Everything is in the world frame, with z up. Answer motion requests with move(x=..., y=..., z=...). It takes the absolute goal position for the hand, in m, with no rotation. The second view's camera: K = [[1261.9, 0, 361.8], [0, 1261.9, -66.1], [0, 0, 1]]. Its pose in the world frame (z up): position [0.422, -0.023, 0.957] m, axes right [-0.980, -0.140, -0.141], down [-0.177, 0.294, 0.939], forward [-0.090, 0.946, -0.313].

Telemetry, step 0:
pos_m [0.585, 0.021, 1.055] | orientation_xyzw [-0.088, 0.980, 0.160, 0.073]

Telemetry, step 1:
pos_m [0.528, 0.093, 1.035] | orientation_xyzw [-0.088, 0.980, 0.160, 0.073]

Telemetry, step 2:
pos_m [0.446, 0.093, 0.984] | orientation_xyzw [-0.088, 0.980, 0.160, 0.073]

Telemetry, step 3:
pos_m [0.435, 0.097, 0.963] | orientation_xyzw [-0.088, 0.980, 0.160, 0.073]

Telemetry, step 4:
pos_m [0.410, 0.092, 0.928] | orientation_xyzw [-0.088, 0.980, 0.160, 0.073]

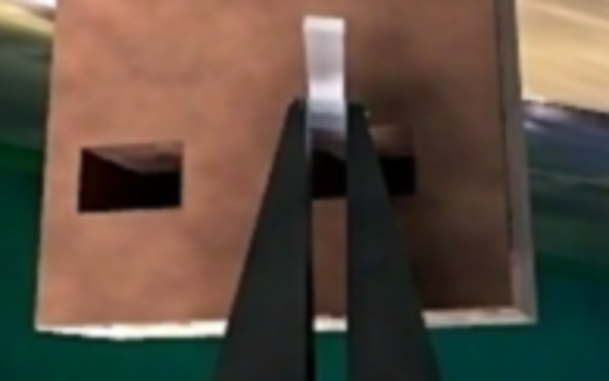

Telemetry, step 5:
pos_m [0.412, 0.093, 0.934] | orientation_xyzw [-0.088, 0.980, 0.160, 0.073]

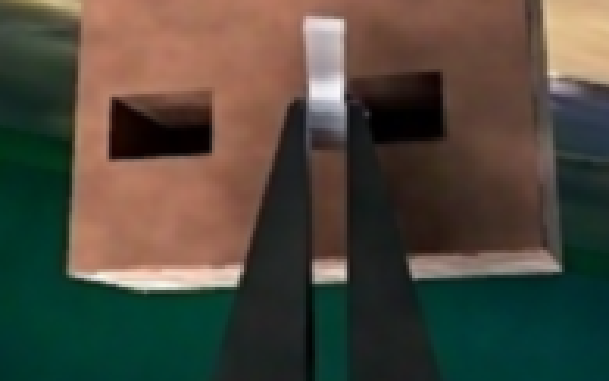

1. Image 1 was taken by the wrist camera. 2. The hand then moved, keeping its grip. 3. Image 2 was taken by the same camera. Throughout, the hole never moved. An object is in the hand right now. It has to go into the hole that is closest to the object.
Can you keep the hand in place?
move(x=0.412, y=0.093, z=0.934)
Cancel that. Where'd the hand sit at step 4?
[0.410, 0.092, 0.928]
